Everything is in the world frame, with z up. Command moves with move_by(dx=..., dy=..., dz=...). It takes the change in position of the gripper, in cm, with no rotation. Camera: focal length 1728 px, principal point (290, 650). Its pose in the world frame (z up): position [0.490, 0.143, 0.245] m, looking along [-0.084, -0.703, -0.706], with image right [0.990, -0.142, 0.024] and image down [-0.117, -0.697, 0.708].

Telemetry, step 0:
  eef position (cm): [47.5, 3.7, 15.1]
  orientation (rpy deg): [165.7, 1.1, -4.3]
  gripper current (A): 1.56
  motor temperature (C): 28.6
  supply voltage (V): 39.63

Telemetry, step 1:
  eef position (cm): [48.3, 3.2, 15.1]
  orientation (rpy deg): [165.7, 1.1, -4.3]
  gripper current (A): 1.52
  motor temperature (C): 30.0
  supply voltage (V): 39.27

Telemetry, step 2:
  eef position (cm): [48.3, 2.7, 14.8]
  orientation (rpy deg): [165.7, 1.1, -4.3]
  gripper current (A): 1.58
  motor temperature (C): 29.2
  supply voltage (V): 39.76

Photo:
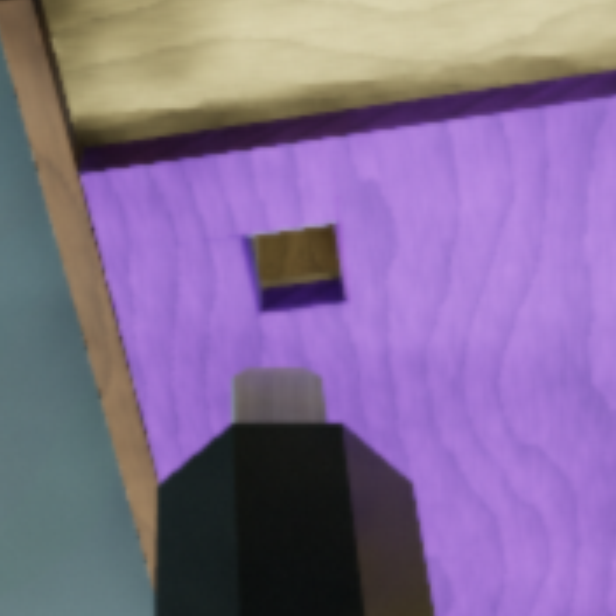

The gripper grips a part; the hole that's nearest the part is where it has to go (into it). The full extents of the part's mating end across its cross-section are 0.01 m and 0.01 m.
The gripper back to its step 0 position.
move_by(dx=-0.8, dy=1.0, dz=0.3)
